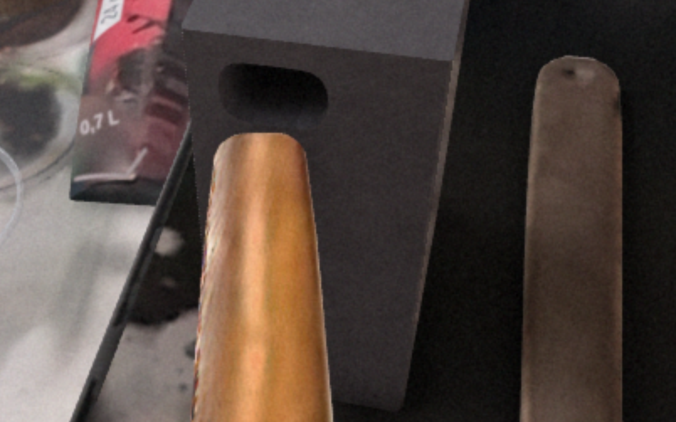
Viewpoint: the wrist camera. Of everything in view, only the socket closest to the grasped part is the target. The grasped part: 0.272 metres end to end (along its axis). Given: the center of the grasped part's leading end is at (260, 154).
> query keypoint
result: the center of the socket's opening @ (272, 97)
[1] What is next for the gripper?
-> Swing the grasped part's tail end 14° left, pivoting on its leading end. Move the grasped part 0.9 mm left and 3.3 mm farther from the camera. Then slide it straight in.
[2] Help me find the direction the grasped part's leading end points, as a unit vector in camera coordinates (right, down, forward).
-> [0.03, -0.77, 0.64]
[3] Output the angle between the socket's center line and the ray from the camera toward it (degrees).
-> 42°
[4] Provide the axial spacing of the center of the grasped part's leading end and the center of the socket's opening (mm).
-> 14.1 mm
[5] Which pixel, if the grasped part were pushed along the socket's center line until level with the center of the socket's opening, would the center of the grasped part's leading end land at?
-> (286, 81)
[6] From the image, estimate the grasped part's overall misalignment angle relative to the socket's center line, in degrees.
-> 14°
